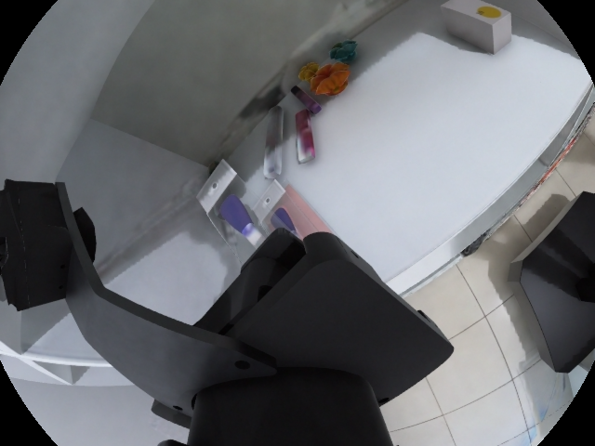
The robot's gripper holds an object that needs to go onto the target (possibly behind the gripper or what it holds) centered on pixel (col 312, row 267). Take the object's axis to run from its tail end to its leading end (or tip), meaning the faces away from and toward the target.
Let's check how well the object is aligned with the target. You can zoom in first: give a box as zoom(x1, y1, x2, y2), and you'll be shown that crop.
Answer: zoom(140, 116, 470, 446)
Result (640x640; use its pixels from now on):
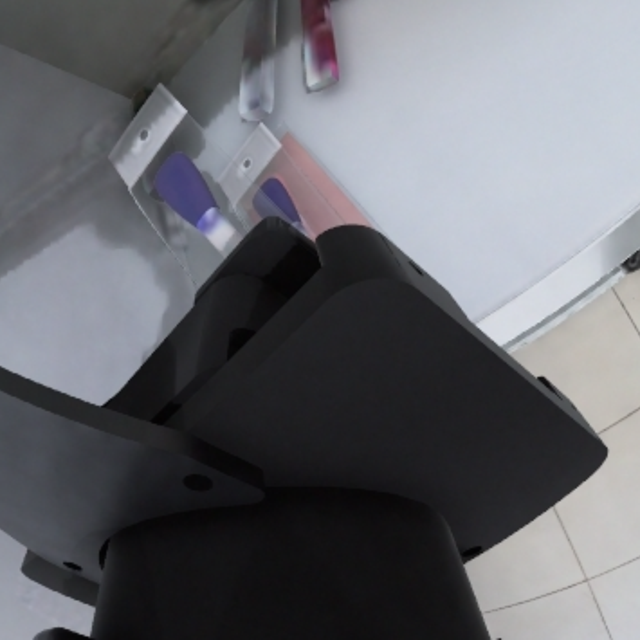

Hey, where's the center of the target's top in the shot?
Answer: (333, 294)

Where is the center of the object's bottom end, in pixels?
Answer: (259, 269)

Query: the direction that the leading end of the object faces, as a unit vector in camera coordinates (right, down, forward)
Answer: [0.39, 0.11, 0.92]

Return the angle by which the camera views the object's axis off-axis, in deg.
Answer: 29°

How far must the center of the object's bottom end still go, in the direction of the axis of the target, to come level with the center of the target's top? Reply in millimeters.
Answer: 36.9 mm

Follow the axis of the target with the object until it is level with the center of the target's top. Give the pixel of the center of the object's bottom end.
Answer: (317, 279)

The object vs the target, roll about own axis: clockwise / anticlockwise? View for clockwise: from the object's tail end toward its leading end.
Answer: anticlockwise

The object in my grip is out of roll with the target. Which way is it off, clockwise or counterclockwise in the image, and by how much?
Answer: Counterclockwise, by 2°.

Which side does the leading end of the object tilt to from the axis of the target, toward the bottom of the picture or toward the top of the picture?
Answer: up

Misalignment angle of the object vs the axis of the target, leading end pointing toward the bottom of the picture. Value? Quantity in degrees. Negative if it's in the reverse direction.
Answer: -6

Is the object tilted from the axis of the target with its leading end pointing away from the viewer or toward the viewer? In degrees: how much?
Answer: away, 15°

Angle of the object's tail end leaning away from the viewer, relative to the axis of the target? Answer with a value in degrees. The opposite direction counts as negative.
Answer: -15

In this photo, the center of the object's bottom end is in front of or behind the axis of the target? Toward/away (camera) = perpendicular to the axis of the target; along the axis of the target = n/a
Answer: behind

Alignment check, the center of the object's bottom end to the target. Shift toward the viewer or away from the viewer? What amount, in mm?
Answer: toward, 9.1 mm
